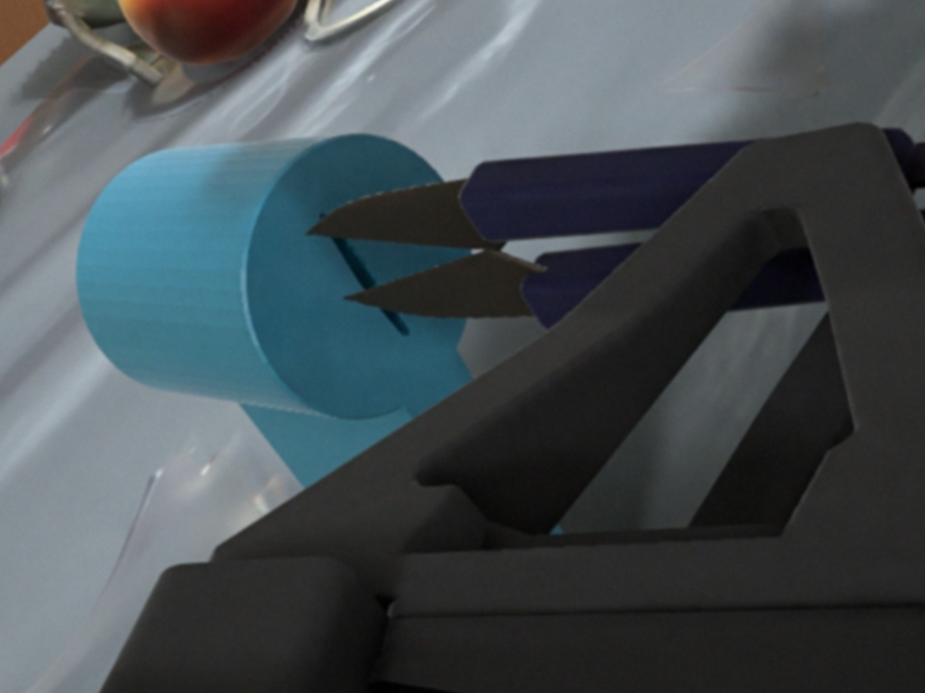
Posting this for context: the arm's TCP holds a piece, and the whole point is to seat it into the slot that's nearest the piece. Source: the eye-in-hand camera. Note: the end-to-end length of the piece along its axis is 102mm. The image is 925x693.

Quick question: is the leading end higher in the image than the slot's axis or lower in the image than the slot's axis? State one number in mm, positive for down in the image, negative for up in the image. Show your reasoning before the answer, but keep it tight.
Leading end at [323, 266], slot at [365, 275]
Gap along the axis ≈ 2.3 mm
Pushed straight in, it lands at [313, 265]
Its miss has a component of 8.2 px up in the image
Scale that way ≈ 7.22 px/mm
Offset = 8.2 / 7.22 = 1.1 mm
Answer: -1.1

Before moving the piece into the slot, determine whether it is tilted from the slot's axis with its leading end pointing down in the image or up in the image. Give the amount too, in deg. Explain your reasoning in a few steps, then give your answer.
Leading end at [323, 266]
50 mm back along its center line: [629, 238]
If it were straight, that would be at [576, 273]
The difference has a component of 38.0 px up in the image
At about 8.77 px/mm, that's 38.0 / 8.77 = 4.3 mm
Its tail end leans asin(4.3 / 50) = 5° that way, so its leading end points down in the image
Answer: 5° down

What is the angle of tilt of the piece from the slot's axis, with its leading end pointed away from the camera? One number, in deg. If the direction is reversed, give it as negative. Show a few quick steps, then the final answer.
If it were straight, the piece would be seen about 35° from end-on
It's seen about 46° from end-on
Its tail end leans 46 - 35 = 11° farther from the camera, so its leading end points closer to the camera
Answer: -11

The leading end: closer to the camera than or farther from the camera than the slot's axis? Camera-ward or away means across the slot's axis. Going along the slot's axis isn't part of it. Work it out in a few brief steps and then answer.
Leading end at [323, 266], slot at [365, 275]
Gap along the axis ≈ 2.3 mm
Pushed straight in, it lands at [313, 265]
Its miss has a component of 51.6 px closer to the camera
Scale that way ≈ 5.9 px/mm
Offset = 51.6 / 5.9 = 8.7 mm
Answer: Closer

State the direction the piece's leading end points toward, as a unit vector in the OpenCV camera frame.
[-0.74, 0.12, 0.67]

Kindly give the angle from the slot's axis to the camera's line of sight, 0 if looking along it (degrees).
36

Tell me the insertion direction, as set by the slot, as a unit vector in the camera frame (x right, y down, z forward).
[-0.59, 0.05, 0.80]

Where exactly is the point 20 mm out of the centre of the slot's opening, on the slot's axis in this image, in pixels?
[454, 279]
